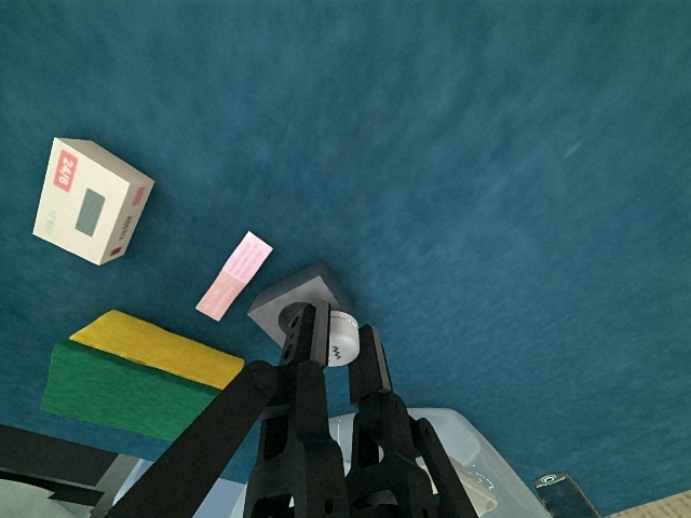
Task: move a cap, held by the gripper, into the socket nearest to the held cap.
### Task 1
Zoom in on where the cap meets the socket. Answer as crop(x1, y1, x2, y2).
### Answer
crop(230, 230, 400, 400)
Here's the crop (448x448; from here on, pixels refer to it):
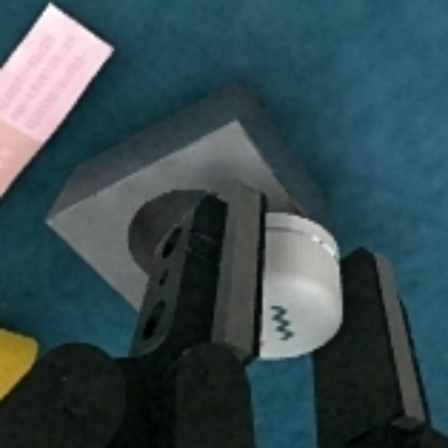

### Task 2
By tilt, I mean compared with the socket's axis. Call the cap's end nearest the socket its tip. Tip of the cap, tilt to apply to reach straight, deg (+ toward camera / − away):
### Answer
-9°
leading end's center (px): (273,257)
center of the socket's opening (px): (195,242)
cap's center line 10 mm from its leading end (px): (271,295)
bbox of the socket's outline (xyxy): [127, 188, 262, 290]
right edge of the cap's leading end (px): (337,262)
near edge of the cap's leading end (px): (280,213)
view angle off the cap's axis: 53°
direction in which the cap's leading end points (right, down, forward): [-0.01, -0.56, 0.83]
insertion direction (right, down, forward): [-0.05, -0.43, 0.90]
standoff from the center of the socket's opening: 5.6 mm
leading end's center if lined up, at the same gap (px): (192,259)
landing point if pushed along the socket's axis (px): (273,240)
